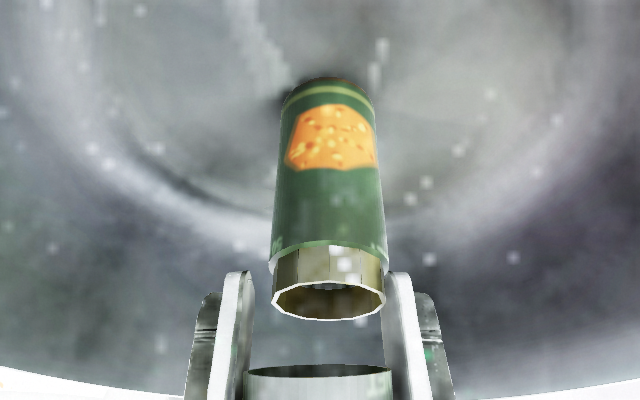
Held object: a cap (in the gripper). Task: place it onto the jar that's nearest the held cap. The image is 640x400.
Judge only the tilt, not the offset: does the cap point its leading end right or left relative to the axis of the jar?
left
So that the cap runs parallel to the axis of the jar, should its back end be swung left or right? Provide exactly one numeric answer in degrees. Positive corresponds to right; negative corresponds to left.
-2
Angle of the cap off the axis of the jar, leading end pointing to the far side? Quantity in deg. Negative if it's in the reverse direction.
-16
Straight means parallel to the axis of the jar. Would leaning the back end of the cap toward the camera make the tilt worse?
No
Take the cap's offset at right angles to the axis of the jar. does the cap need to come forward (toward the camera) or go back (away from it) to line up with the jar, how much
back, 6 mm
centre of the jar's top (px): [328, 303]
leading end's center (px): [317, 369]
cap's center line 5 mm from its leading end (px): [317, 390]
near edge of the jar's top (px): [329, 281]
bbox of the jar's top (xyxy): [272, 281, 386, 321]
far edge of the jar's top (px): [328, 321]
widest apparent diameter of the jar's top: 114 px
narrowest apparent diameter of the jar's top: 40 px
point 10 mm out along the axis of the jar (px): [328, 336]
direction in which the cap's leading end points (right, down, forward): [-0.02, -0.95, 0.32]
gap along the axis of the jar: 0.021 m
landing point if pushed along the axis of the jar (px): [318, 296]
